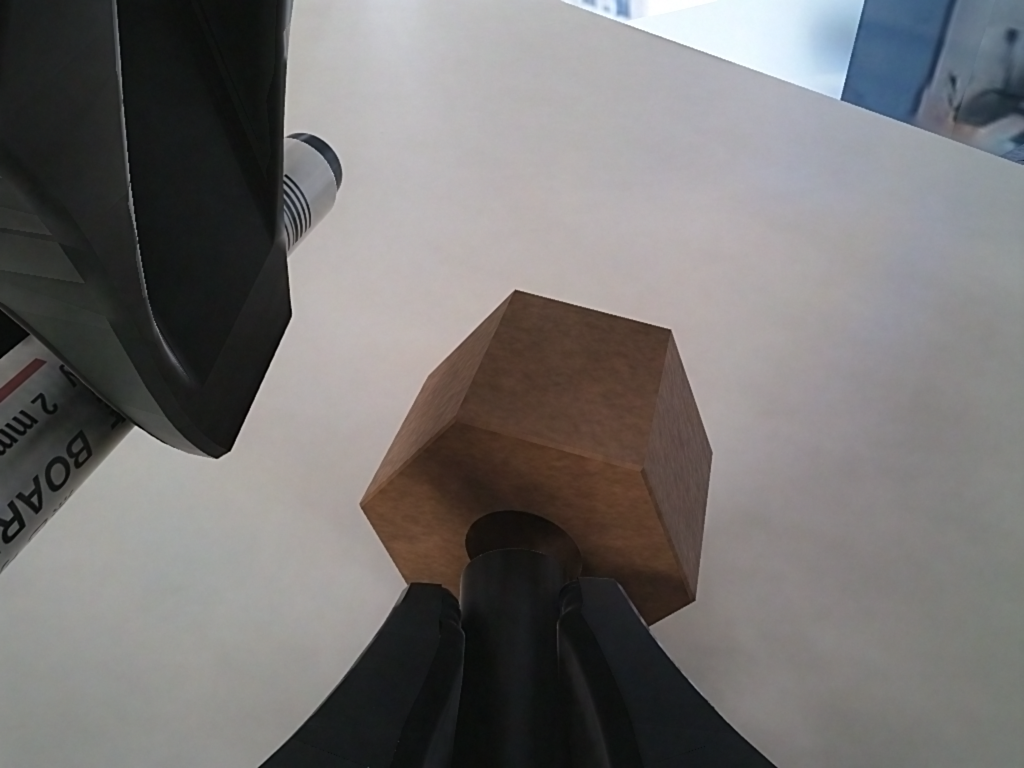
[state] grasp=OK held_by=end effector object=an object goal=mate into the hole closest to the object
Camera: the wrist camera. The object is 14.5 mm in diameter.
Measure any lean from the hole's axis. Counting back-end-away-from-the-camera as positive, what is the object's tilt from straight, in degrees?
5 degrees
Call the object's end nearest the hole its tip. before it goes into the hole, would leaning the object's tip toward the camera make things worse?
yes
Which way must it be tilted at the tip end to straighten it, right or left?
right
